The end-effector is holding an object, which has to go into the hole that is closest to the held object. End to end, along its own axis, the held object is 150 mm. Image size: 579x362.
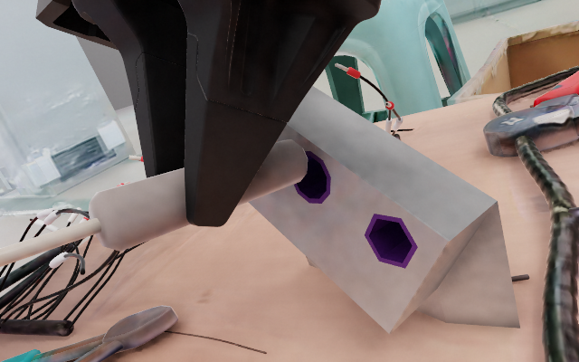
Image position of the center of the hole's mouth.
(309, 177)
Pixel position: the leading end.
(295, 159)
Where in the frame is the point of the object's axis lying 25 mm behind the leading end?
(244, 176)
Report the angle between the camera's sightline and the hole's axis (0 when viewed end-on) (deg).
47 deg
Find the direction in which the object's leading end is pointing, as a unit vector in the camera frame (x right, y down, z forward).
[0.71, -0.27, 0.65]
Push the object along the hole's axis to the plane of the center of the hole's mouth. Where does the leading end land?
(306, 155)
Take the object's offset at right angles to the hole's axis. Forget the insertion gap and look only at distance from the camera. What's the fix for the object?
Move it away from the camera.
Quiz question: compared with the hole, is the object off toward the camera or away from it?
Toward it
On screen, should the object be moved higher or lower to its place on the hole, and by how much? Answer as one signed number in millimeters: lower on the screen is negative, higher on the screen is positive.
-9 mm
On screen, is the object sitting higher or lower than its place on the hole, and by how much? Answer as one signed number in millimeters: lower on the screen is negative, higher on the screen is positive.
+9 mm
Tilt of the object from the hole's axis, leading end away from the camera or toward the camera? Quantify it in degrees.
Away, 1 deg
